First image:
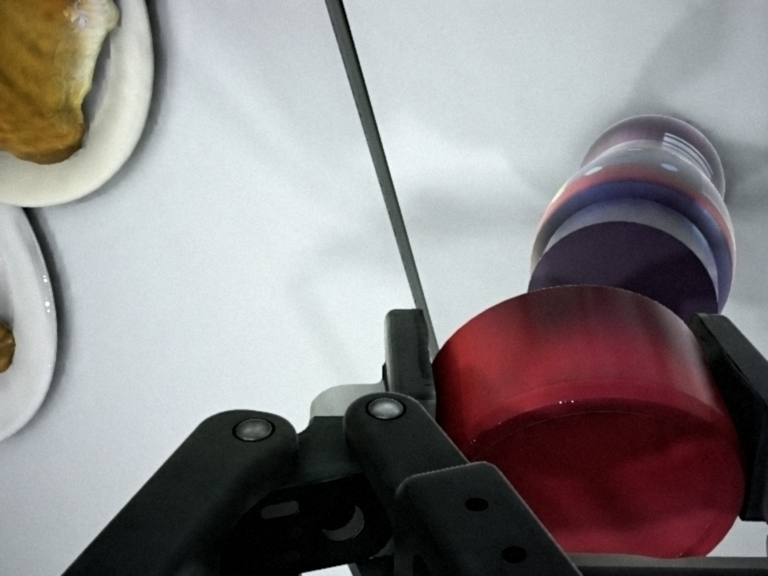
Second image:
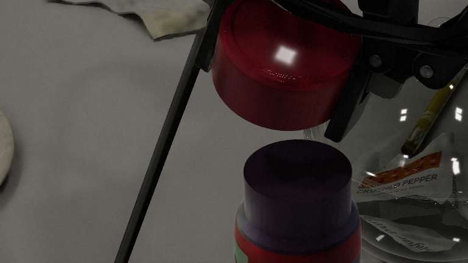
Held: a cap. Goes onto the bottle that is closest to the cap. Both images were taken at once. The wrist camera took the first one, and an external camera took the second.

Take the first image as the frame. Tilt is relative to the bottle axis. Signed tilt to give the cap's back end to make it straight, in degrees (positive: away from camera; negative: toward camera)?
-10.4°
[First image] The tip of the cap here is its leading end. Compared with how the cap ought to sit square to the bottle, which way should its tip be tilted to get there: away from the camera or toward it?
Away from the camera
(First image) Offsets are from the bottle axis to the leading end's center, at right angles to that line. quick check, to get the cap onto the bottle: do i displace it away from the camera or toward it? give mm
toward the camera, 1.9 mm
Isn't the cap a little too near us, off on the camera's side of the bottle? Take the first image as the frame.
No
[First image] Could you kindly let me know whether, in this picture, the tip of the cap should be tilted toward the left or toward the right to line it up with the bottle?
The tip should be tilted toward the right.
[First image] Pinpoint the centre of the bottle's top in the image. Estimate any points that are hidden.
[618, 309]
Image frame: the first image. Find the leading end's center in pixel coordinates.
[561, 395]
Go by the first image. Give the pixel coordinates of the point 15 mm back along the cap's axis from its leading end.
[572, 455]
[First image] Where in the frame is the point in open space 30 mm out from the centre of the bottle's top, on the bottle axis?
[603, 368]
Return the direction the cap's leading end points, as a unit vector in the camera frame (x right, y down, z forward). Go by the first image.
[0.03, -0.58, 0.82]
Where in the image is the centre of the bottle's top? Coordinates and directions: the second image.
[297, 169]
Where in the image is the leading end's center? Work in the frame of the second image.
[280, 77]
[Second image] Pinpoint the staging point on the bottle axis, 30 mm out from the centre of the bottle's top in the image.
[297, 105]
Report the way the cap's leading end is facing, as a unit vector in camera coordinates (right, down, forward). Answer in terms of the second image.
[-0.14, 0.59, 0.80]
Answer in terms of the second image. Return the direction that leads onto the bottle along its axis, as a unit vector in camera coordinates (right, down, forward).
[0.02, 0.82, 0.57]
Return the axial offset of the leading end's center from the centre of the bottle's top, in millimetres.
41.5 mm
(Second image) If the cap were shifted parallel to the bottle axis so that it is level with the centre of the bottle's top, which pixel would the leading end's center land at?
[281, 167]
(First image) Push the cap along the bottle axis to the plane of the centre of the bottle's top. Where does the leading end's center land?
[589, 309]
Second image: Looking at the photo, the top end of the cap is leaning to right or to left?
right
